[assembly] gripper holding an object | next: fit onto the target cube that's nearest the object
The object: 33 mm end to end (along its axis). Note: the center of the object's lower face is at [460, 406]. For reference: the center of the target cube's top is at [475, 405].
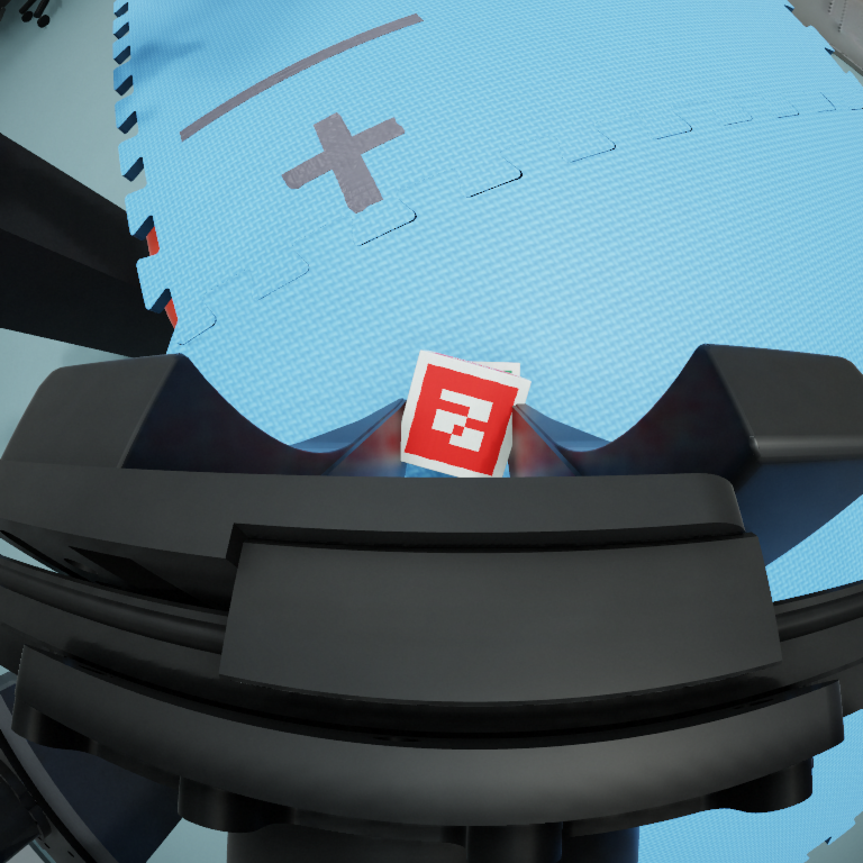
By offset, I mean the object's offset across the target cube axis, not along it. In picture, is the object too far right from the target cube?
No

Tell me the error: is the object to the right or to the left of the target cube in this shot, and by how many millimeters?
To the left, 5.3 millimeters

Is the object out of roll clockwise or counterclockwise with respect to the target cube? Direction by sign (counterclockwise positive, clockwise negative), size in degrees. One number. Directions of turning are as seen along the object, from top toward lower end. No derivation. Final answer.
-14.1

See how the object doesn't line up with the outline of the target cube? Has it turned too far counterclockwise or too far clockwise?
clockwise

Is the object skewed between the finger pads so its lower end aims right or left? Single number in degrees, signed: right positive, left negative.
-0.6

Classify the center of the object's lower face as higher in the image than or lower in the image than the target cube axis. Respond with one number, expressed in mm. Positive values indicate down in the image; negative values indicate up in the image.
0.7

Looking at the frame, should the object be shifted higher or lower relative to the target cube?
Higher

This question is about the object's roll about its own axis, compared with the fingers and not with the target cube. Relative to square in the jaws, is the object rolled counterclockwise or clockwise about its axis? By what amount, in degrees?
clockwise, 15.9°

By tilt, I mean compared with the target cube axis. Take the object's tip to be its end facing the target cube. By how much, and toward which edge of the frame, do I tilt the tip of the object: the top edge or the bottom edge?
10.8° toward the bottom edge

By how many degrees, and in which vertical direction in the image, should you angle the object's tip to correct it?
10.8° down

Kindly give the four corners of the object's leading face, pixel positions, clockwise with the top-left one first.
[428, 350], [517, 374], [491, 461], [404, 437]

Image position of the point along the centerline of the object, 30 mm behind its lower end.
[460, 419]

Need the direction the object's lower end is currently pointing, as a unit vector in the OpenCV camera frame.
[0.06, -0.18, 0.98]

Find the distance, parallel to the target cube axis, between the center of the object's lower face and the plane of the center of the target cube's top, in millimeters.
Hard to tell when looking along the axis: probably 0 to 12 mm. A side view would help.

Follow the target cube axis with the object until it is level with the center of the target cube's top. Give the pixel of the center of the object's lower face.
[460, 407]
